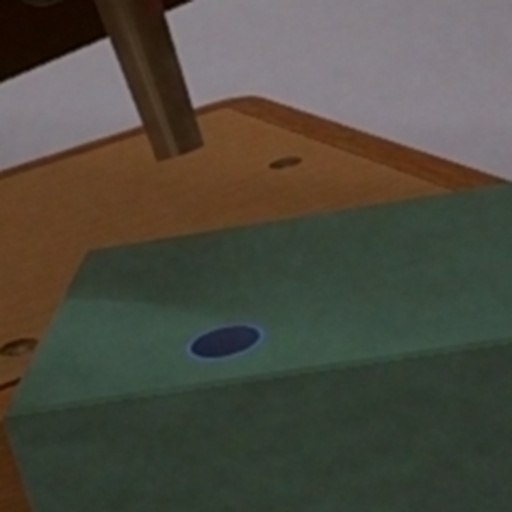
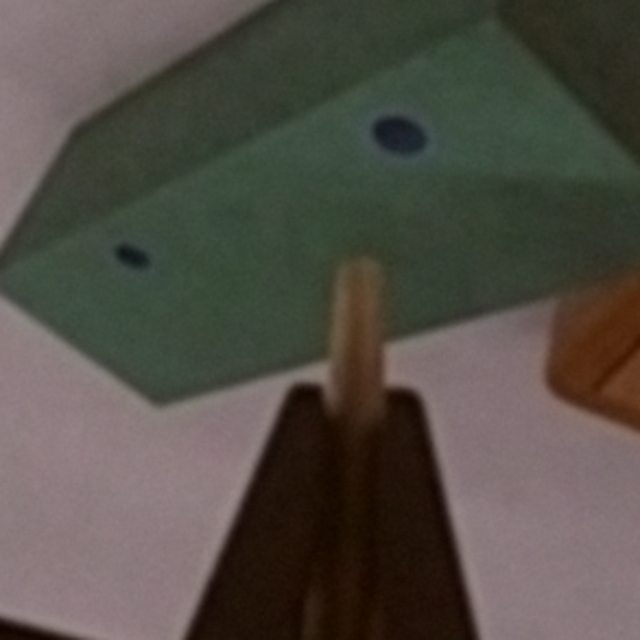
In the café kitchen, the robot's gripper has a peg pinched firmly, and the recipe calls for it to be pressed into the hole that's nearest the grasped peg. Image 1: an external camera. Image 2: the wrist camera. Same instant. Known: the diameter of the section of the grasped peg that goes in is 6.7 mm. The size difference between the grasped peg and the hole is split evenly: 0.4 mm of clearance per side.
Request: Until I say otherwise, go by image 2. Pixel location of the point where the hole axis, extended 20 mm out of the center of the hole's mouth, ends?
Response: x=360, y=262
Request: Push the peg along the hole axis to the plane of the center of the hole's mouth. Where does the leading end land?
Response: x=401, y=137
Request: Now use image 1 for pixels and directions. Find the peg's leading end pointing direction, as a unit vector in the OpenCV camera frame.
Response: [0.30, 0.91, 0.27]
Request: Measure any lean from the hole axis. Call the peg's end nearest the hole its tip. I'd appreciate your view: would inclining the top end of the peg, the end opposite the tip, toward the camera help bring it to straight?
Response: Yes
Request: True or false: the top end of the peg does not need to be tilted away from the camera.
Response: True
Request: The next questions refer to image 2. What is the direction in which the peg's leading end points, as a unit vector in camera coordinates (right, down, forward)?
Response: [0.08, -0.71, 0.70]
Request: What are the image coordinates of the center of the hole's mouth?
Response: x=399, y=136
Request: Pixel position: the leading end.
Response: x=360, y=270
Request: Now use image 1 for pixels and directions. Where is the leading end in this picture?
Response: x=180, y=153
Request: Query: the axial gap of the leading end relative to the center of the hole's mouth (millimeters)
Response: 21 mm
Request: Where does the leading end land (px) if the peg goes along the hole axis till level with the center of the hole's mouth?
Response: x=224, y=340
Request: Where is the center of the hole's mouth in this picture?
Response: x=225, y=341
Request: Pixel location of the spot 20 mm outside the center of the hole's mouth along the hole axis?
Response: x=182, y=162
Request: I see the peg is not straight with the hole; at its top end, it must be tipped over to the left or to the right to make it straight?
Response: It must be tipped to the right.
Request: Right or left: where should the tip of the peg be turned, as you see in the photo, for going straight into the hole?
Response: left
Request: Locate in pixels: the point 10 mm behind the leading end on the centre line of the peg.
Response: x=146, y=54
